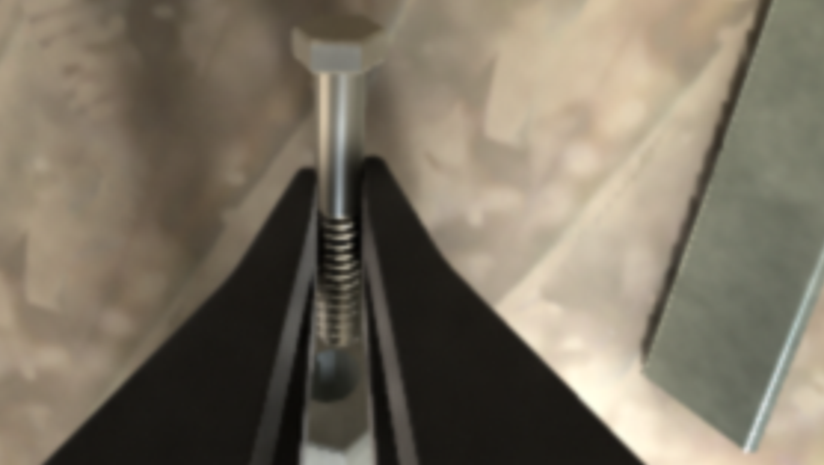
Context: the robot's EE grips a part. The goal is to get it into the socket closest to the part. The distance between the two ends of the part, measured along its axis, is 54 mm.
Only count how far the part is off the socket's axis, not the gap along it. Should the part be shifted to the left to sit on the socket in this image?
Yes
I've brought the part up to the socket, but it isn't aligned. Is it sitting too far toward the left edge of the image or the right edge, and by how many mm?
The right edge, 2.5 mm
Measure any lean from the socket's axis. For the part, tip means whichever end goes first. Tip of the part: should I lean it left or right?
Right.
